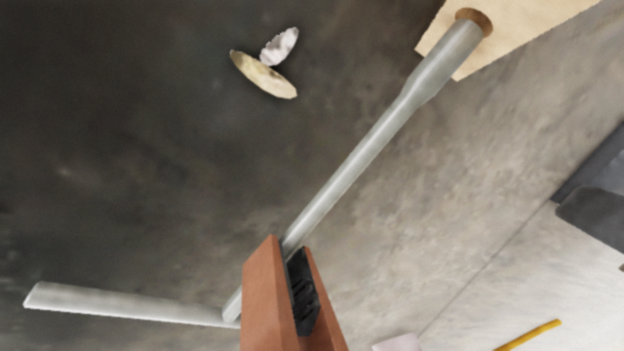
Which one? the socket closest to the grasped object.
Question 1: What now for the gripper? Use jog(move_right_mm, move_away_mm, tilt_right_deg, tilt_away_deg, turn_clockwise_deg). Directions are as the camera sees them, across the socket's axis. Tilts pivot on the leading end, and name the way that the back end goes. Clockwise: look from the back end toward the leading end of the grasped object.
jog(-0.4, -3.2, 1, 0, 0)
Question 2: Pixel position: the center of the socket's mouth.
(473, 23)
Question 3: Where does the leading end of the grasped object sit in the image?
(467, 31)
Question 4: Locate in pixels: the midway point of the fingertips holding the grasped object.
(277, 257)
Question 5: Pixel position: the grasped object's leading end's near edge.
(475, 22)
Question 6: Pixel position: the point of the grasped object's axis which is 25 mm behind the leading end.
(425, 80)
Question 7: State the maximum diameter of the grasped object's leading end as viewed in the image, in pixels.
34
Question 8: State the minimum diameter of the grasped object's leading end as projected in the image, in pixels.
20
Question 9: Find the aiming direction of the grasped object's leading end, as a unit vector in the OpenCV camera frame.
[0.61, -0.76, -0.23]
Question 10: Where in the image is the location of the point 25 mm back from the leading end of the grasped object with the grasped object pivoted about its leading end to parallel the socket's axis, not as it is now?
(426, 81)
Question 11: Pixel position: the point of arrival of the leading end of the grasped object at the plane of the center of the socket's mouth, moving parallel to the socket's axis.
(470, 27)
